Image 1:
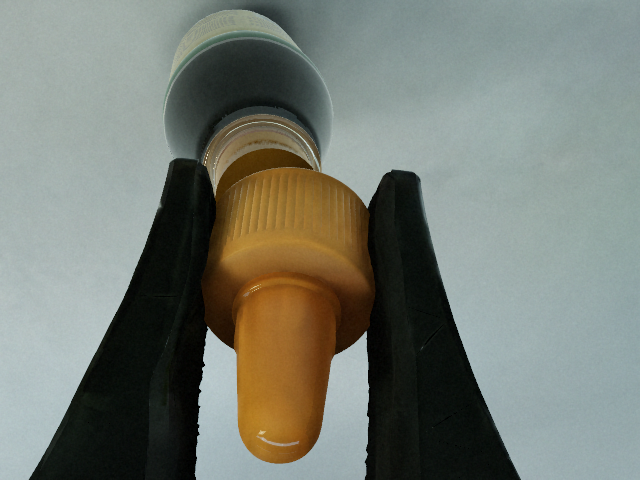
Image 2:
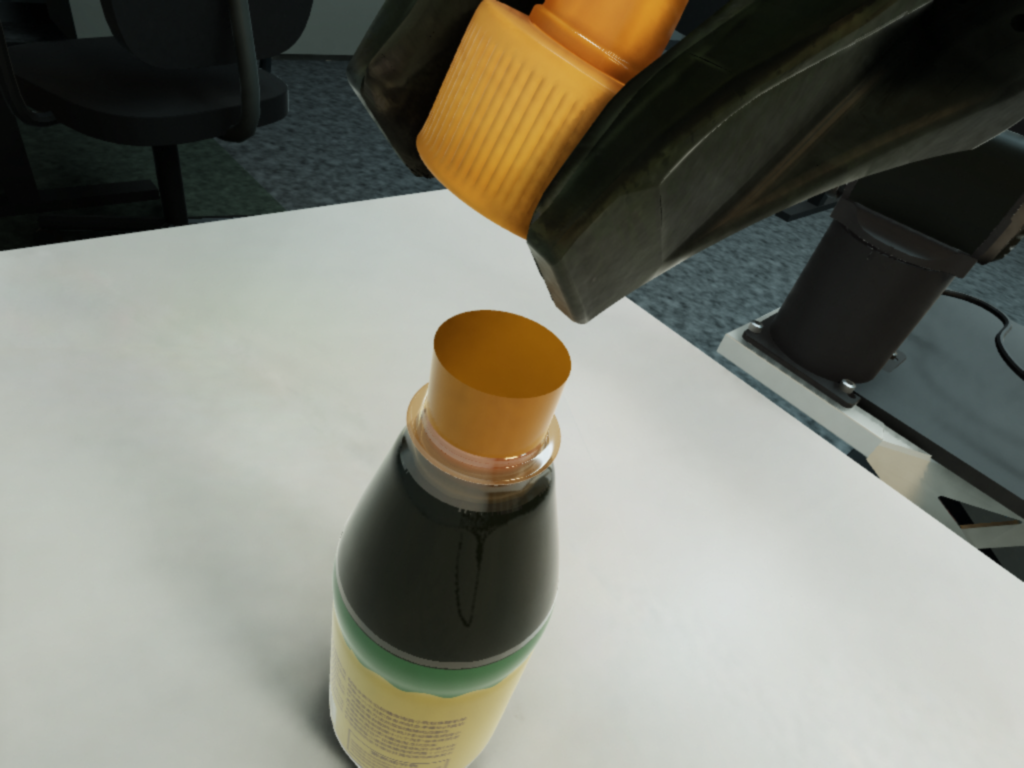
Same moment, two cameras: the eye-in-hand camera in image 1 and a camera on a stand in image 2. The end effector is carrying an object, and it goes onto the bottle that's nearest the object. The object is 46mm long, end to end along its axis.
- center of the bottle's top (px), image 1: (269, 200)
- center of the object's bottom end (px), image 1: (291, 234)
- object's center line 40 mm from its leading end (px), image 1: (280, 414)
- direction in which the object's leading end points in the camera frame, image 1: [0.01, -0.64, 0.77]
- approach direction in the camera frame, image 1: [-0.17, -0.43, 0.89]
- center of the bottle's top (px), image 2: (503, 350)
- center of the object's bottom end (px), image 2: (514, 193)
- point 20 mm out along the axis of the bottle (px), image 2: (528, 252)
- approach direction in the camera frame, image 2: [-0.21, 0.74, 0.63]
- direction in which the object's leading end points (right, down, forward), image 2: [-0.47, 0.71, 0.52]
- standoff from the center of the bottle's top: 30 mm
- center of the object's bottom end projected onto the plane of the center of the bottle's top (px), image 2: (478, 355)
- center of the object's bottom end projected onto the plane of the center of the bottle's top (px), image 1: (275, 179)

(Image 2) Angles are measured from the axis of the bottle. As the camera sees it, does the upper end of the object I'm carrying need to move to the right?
No

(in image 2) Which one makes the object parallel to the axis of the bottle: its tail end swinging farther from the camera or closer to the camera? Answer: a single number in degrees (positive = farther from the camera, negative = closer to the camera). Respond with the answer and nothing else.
-6

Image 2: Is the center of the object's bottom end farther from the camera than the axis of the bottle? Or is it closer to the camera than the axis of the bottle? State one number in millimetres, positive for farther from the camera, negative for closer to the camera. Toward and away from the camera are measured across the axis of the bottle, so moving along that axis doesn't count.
-3

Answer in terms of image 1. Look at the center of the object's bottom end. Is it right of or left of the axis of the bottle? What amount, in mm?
right, 3 mm

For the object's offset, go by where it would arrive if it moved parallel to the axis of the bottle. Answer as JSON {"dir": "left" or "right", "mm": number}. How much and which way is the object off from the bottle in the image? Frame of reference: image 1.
{"dir": "right", "mm": 3}

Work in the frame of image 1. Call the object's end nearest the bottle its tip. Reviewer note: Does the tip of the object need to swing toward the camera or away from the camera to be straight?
The tip needs to swing 12° away from the camera.

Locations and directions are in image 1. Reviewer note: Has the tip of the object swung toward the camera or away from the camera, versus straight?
The tip has swung 12° toward the camera.
